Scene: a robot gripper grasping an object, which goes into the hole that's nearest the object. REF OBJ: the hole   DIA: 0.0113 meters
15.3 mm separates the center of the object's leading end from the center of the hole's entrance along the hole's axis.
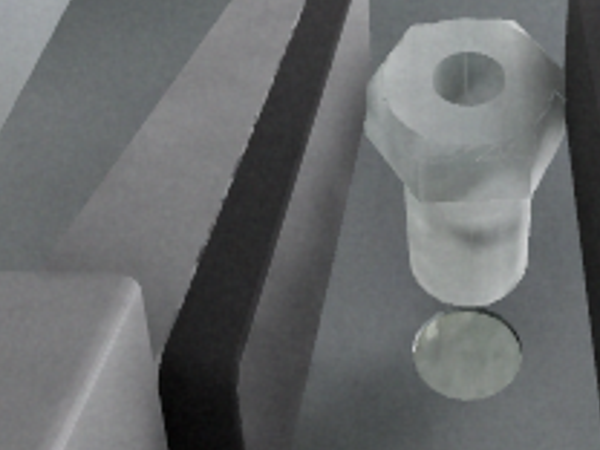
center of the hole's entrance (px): (467, 351)
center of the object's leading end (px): (468, 259)
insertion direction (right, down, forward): [0.02, 0.77, 0.64]
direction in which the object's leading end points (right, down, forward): [0.02, 0.70, 0.71]
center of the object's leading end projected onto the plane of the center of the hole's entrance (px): (467, 353)
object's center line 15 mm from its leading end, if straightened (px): (468, 146)
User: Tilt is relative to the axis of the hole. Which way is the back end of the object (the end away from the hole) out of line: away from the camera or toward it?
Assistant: Toward it
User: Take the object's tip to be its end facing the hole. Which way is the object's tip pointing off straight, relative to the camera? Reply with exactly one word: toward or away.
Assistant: away
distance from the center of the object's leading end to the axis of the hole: 0.2 mm
